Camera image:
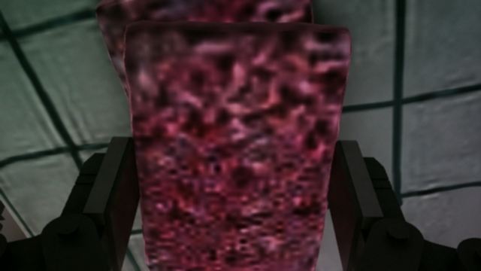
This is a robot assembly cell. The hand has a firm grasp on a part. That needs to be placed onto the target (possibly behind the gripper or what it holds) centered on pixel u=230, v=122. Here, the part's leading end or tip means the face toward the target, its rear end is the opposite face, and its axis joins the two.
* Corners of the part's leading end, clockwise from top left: [121, 16], [352, 22], [315, 267], [147, 264]
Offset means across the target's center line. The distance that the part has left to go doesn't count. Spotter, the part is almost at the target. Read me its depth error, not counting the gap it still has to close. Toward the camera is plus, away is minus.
-6.3 mm
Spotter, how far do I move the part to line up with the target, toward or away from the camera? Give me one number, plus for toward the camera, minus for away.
+6.3 mm
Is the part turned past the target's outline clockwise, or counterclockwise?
clockwise
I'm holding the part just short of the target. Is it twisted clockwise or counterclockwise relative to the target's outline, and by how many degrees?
Clockwise, 12 degrees.
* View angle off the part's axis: 36°
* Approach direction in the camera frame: [-0.01, -0.65, 0.76]
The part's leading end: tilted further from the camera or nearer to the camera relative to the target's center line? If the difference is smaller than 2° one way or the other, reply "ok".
Further
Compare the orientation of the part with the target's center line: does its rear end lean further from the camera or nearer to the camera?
Nearer
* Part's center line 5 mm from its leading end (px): [233, 171]
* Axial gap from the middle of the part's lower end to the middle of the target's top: 12.3 mm
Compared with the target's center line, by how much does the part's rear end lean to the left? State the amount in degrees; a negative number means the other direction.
+1
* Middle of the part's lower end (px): [234, 162]
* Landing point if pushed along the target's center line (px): [233, 136]
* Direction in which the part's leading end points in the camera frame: [0.00, -0.55, 0.84]
